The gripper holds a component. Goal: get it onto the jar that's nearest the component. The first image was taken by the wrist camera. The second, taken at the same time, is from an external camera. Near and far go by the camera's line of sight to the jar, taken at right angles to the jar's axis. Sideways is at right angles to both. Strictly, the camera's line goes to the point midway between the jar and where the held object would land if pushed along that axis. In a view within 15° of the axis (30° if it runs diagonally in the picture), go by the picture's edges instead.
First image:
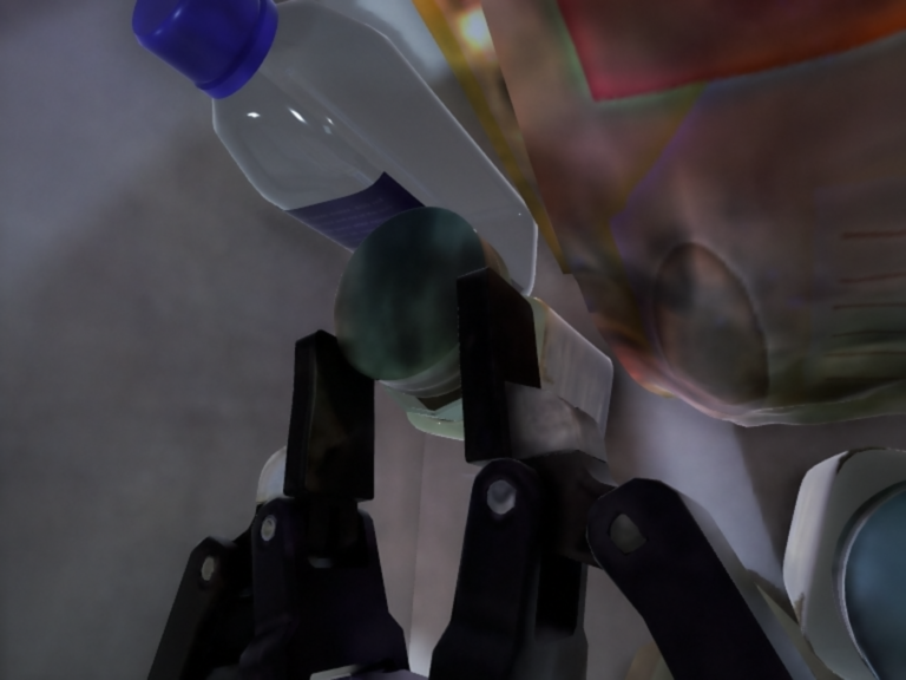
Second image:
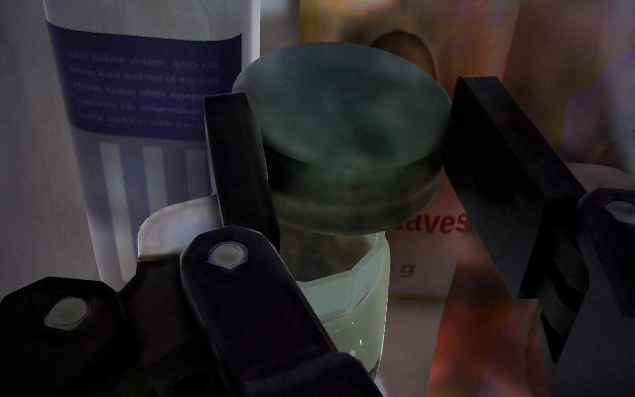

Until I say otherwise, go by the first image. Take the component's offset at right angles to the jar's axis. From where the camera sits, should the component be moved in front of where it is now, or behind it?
behind

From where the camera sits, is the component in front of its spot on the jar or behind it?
in front

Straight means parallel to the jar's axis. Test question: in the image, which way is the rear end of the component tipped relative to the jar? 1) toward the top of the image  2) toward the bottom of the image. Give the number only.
1

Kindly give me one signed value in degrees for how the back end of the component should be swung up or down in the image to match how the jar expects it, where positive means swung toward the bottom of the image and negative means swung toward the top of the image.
+3°

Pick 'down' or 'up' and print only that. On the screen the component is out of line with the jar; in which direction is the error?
up
